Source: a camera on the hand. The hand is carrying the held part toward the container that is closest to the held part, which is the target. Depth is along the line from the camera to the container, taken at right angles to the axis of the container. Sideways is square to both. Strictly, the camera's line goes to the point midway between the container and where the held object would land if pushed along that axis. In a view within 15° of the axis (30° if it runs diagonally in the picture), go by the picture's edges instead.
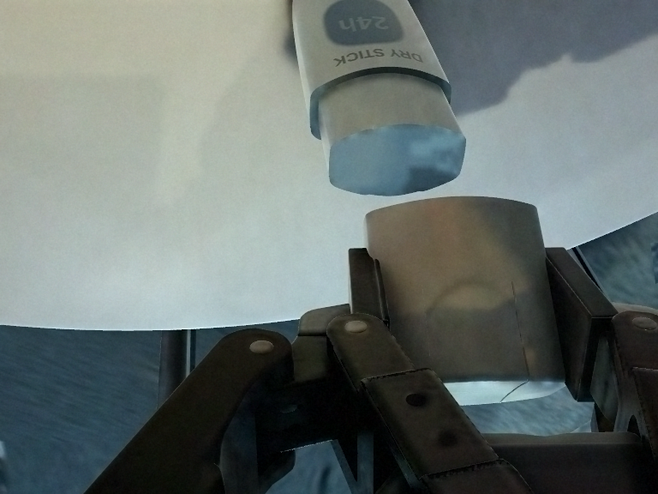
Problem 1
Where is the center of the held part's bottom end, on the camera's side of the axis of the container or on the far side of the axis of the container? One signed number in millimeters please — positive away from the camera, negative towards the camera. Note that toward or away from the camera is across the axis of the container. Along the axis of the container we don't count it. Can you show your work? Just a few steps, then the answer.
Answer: Leading end at (446, 222), container at (397, 161)
Gap along the axis ≈ 23.7 mm
Pushed straight on, it lands at (426, 168)
Its miss has a component of 16.6 px away from the camera
Scale that way ≈ 2.69 px/mm
Offset = 16.6 / 2.69 = 6.2 mm
Final answer: 6.2

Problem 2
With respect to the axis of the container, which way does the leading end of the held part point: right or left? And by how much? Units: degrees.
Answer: right, 12°

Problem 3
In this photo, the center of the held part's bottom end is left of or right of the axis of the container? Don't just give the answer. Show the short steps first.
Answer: Leading end at (446, 222), container at (397, 161)
Gap along the axis ≈ 23.7 mm
Pushed straight on, it lands at (426, 168)
Its miss has a component of 25.3 px right
Scale that way ≈ 3.51 px/mm
Offset = 25.3 / 3.51 = 7.2 mm
Final answer: right

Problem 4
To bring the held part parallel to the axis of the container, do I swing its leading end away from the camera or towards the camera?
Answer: away
